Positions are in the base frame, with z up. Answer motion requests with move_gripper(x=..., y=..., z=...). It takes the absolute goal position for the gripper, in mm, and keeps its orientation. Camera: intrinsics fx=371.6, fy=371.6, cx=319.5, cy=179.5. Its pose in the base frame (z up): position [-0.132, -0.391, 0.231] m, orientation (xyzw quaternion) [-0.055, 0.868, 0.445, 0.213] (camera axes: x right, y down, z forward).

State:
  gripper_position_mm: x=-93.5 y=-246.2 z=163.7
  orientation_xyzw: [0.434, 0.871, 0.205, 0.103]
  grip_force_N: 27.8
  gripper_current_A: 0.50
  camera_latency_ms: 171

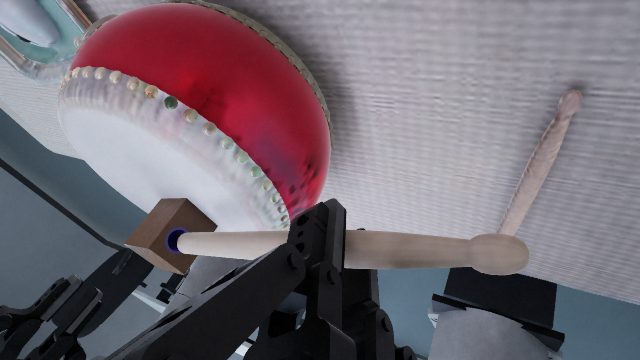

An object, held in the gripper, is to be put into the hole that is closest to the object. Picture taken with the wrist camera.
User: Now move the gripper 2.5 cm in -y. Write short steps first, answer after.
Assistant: Now at x=-93.5 y=-246.2 z=163.7
Move by x=0.0 y=-25.0 z=0.0
x: -93.5 + 0.0 = -93.5
y: -246.2 - 25.0 = -271.2
z: 163.7 + 0.0 = 163.7
So: move_gripper(x=-93.5, y=-271.2, z=163.7)
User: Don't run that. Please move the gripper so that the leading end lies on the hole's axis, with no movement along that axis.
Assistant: move_gripper(x=-94.3, y=-244.7, z=161.5)
